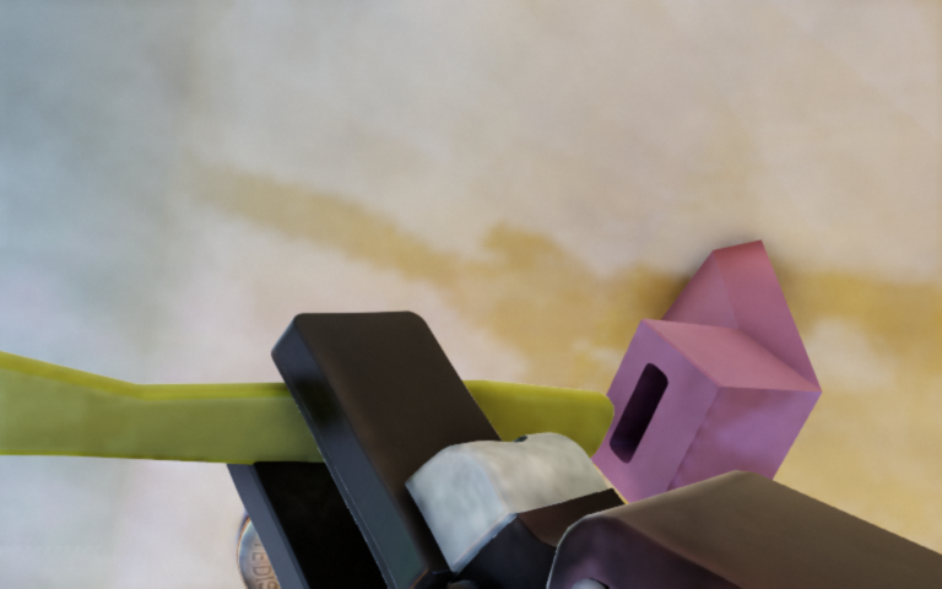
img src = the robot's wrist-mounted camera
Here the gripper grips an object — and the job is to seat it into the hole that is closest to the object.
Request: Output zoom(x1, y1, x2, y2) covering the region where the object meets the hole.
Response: zoom(430, 289, 730, 589)
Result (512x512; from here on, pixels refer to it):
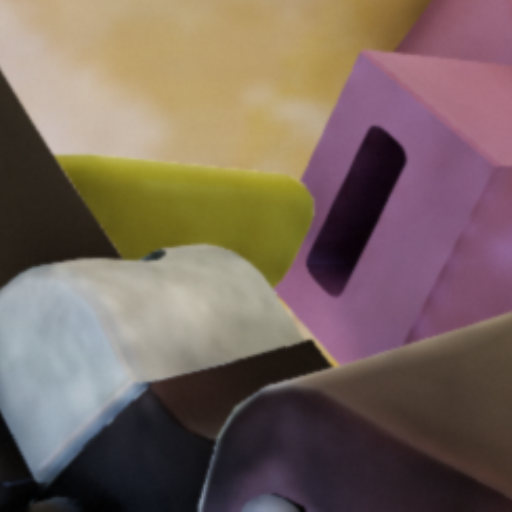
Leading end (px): (295, 241)
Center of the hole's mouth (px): (354, 212)
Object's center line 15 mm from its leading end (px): (184, 237)
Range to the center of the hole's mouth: 16.4 cm
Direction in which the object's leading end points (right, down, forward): [0.78, 0.12, 0.61]
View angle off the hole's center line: 46°
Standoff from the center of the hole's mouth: 10.8 mm
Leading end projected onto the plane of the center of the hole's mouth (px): (372, 242)
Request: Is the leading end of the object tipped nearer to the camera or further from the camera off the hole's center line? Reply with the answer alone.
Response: Further
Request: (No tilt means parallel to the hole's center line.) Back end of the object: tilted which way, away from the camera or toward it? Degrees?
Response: Toward the camera, 5°
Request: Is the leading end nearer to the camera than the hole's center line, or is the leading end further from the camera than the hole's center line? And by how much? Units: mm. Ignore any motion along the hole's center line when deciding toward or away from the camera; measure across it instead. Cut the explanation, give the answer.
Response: 2.6 mm nearer
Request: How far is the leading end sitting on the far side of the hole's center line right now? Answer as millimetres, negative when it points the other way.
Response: -2.6
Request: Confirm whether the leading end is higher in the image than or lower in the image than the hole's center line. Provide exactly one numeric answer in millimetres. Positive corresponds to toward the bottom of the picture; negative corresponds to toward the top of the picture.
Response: 3.1
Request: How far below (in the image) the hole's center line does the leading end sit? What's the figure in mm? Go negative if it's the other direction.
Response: 3.1
